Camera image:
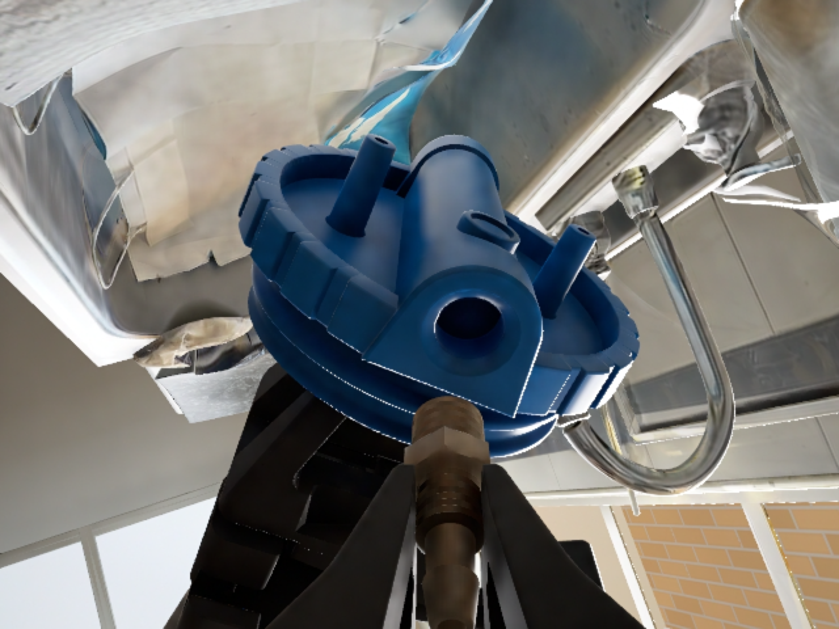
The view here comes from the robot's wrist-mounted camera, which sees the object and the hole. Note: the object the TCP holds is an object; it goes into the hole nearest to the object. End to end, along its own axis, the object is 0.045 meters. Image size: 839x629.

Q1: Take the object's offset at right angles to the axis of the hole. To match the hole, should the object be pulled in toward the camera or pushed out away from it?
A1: Pulled in

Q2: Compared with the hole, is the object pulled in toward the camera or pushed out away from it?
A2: Pushed out

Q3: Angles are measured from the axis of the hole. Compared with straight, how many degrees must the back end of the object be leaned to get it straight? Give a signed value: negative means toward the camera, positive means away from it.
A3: -2°

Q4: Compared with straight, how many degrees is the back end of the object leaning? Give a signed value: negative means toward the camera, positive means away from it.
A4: +2°

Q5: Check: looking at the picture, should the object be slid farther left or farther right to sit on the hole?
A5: Farther right
